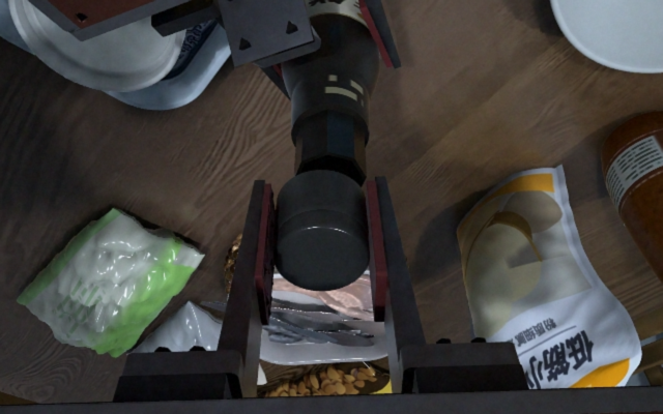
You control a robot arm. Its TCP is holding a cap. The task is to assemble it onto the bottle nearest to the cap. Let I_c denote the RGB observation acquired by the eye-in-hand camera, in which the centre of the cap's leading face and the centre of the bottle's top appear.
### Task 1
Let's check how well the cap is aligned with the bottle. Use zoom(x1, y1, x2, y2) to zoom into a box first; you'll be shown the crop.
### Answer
zoom(190, 110, 390, 310)
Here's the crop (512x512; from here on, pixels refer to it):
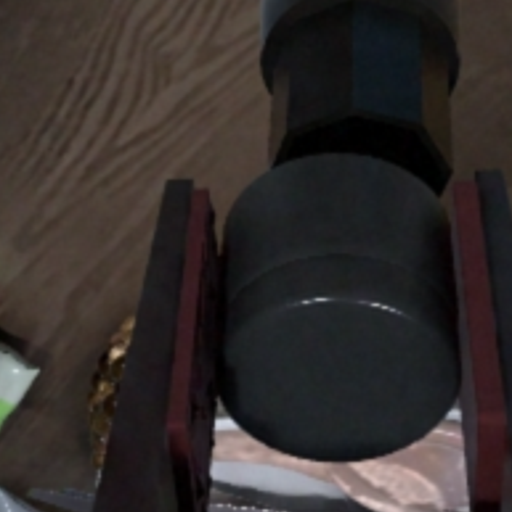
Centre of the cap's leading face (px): (337, 245)
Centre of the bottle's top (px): (359, 177)
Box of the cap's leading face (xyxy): [222, 153, 452, 329]
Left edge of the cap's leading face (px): (221, 245)
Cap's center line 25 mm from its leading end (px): (338, 376)
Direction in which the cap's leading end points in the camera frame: [-0.02, -0.64, 0.76]
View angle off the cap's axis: 40°
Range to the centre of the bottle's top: 20.9 cm
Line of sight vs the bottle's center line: 44°

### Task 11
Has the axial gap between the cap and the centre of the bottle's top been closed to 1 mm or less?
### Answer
No
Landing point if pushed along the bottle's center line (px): (338, 192)
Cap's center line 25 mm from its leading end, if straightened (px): (334, 391)

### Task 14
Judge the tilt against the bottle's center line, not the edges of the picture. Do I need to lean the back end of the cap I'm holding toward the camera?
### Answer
No.

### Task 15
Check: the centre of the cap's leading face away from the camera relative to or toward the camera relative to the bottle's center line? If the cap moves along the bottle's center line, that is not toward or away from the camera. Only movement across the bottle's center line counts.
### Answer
Away

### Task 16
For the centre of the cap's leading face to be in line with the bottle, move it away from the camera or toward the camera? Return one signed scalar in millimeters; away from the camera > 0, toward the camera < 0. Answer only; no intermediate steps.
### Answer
-3.0

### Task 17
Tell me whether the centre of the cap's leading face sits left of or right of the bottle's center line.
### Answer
Left

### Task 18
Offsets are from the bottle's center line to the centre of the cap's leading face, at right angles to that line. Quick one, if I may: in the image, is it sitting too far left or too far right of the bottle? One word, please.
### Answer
left
